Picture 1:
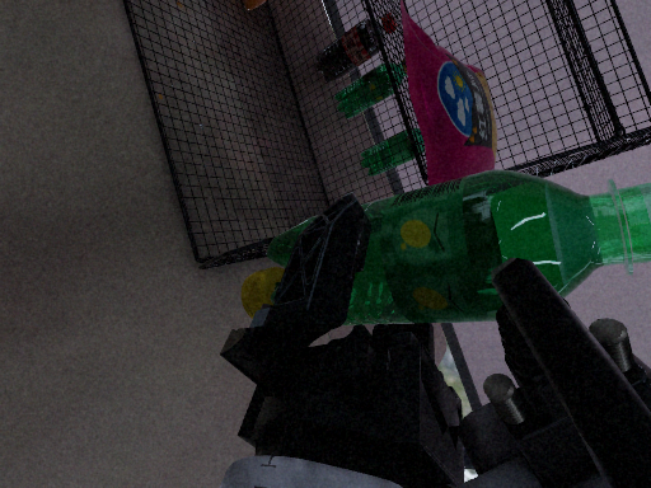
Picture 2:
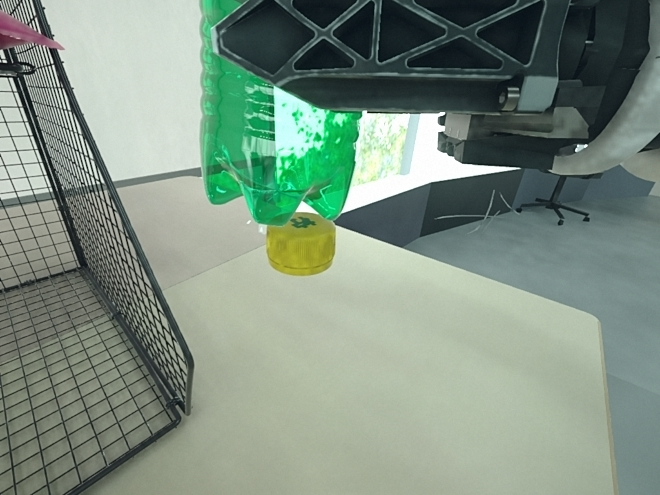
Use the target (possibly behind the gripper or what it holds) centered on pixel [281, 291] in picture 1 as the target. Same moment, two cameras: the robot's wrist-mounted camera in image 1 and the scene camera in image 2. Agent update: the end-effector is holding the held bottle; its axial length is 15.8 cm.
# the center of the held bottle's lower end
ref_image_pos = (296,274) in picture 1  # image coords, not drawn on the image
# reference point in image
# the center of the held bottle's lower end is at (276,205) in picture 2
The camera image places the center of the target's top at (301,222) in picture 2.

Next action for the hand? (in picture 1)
Tilt the held bottle's tail end 7 deg toward the top of the picture, pivoting on its leading end. Move the held bottle 7 mm toward the bottom of the picture and 8 mm to the near side. Then guide it straight on.
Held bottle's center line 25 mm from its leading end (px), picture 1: (332,269)
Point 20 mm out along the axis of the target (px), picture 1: (309,283)
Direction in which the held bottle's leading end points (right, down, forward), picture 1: [-0.80, 0.16, 0.58]
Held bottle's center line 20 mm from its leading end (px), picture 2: (281,155)
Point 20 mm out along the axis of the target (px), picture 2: (302,175)
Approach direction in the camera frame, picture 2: [-0.06, 0.88, 0.46]
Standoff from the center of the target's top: 7 mm
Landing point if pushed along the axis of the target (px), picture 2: (277,220)
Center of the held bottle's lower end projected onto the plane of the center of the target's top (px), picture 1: (288,277)
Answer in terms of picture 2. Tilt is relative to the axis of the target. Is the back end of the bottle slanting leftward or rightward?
It slants rightward.
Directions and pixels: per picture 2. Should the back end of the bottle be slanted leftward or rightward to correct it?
It should be slanted leftward.
